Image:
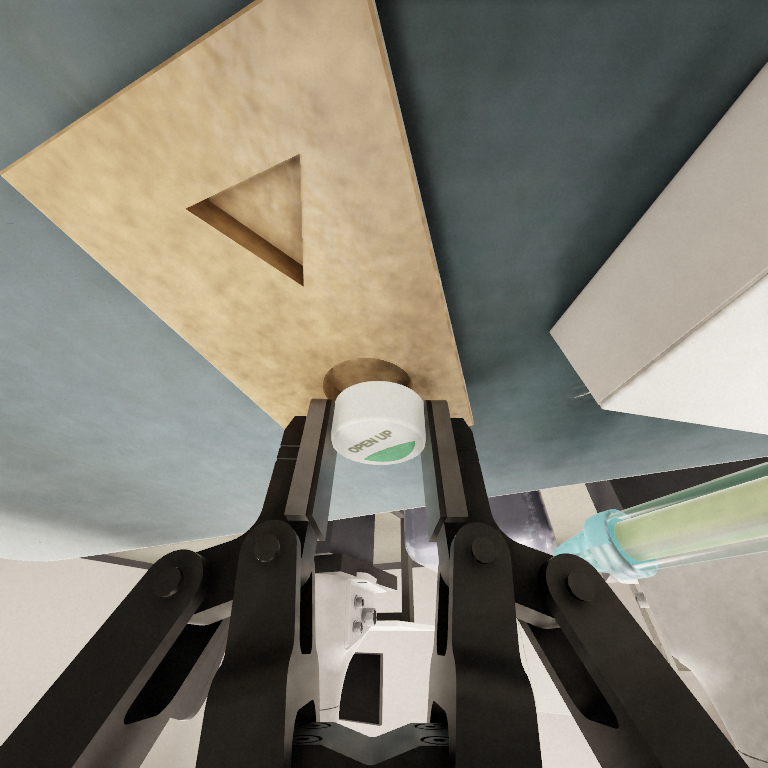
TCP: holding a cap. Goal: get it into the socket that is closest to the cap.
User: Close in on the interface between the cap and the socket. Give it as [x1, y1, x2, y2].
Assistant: [290, 330, 470, 510]
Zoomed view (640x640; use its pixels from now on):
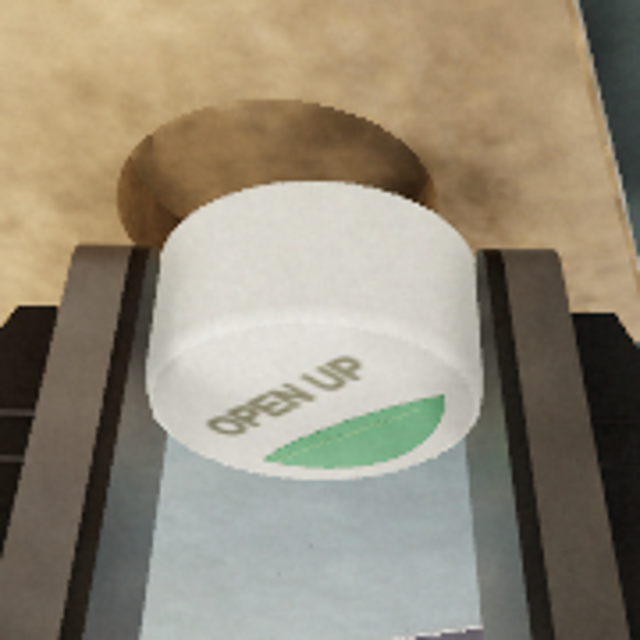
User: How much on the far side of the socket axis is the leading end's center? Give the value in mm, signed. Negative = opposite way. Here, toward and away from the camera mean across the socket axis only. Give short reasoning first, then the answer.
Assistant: Leading end at (318, 282), socket at (277, 214)
Gap along the axis ≈ 8.8 mm
Pushed straight in, it lands at (320, 212)
Its miss has a component of 4.1 px nearer to the camera
Scale that way ≈ 6.19 px/mm
Offset = 4.1 / 6.19 = 0.7 mm
So: -0.7
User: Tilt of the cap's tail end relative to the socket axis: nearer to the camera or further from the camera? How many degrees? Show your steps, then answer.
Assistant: If it were straight, the cap would be seen about 54° from end-on
It's seen about 55° from end-on
Its tail end leans 55 - 54 = 1° further from the camera, so its leading end points nearer to the camera
So: further, 1°
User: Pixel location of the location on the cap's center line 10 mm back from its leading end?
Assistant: (314, 372)
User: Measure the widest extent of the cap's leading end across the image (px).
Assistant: 319 px
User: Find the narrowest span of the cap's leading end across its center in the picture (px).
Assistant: 183 px
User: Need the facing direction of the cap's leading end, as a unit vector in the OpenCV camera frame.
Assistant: [0.02, -0.77, 0.64]
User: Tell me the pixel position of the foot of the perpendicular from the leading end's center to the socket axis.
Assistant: (273, 283)
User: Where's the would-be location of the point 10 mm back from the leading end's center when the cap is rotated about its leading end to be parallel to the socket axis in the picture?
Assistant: (315, 370)
